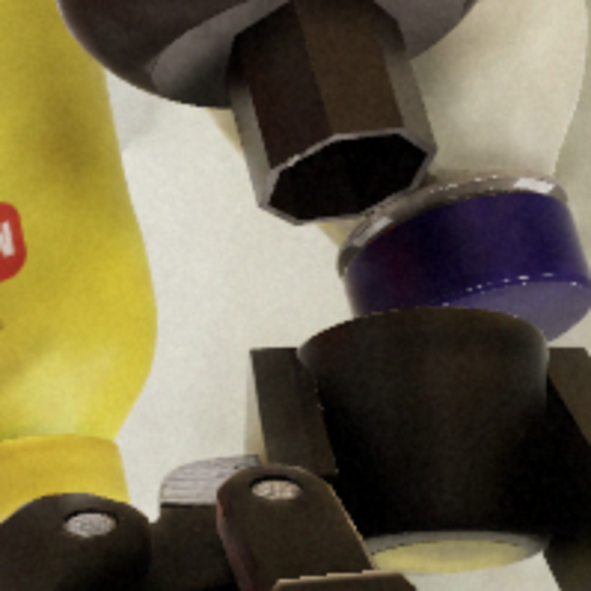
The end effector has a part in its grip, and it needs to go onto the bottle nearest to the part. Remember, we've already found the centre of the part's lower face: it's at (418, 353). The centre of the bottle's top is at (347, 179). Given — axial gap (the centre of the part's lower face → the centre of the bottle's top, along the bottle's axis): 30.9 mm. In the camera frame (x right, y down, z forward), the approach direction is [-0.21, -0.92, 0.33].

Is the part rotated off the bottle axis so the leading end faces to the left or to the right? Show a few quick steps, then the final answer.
Leading end at (418, 353)
20 mm back along its center line: (428, 505)
If it were straight, that would be at (461, 500)
The difference has a component of 32.9 px to the left
At about 8.21 px/mm, that's 32.9 / 8.21 = 4.0 mm
Its rear end leans asin(4.0 / 20) = 12° that way, so its leading end points to the right
So: Right
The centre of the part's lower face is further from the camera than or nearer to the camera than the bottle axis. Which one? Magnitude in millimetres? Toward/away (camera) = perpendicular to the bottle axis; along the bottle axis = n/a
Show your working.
Leading end at (418, 353), bottle at (347, 179)
Gap along the axis ≈ 30.9 mm
Pushed straight on, it lands at (357, 147)
Its miss has a component of 27.0 px nearer to the camera
Scale that way ≈ 3.39 px/mm
Offset = 27.0 / 3.39 = 8.0 mm
So: 8.0 mm nearer
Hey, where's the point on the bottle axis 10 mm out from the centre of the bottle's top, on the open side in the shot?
(365, 241)
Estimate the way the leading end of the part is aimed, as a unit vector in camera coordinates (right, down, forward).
[-0.01, -0.95, 0.31]
